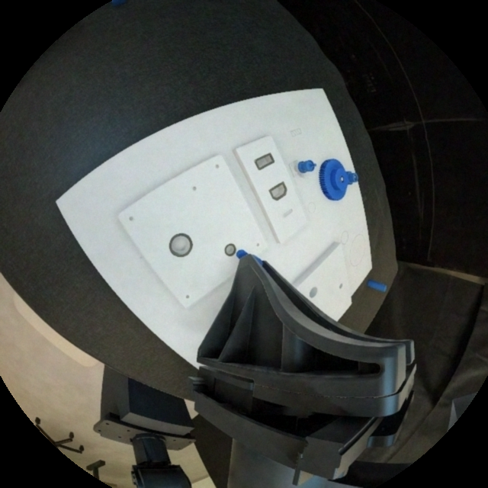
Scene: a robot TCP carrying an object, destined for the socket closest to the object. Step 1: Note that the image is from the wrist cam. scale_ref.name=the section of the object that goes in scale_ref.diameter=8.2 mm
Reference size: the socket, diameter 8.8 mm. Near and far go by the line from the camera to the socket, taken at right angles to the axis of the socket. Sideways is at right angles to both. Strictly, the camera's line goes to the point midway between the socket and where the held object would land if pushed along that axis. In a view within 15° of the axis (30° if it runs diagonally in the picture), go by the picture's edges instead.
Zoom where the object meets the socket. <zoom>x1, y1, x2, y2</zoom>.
<zoom>170, 190, 270, 290</zoom>
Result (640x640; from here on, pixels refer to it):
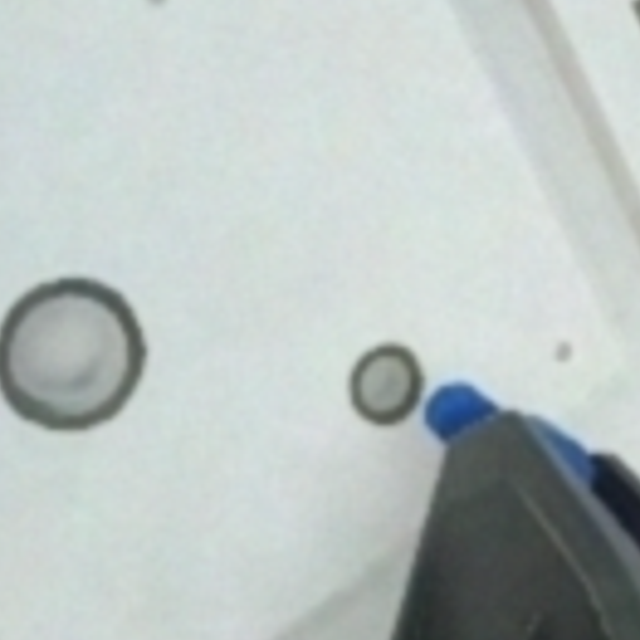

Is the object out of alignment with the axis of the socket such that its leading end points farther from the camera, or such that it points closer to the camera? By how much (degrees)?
Hard to tell from this view: probably between 27 degrees closer and 7 degrees farther. I'd look again from closer, or from another side.

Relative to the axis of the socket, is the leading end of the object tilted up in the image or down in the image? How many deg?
Unclear from this view: somewhere between 17 degrees up and 14 degrees down. I'd look again from closer, or from another side.

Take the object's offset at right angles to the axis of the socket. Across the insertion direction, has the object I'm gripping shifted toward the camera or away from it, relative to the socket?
It has shifted toward the camera.

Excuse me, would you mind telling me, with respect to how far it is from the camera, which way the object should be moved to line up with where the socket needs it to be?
Farther from the camera
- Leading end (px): [452, 409]
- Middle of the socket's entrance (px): [386, 384]
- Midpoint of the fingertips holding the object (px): [531, 443]
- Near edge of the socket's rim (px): [363, 372]
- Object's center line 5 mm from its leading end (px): [466, 421]
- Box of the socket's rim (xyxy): [360, 356, 412, 412]
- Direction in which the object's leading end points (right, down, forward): [-0.40, -0.28, 0.88]
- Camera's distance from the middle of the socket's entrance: 18.9 cm
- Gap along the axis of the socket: 26.5 mm
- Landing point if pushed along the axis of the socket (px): [375, 371]
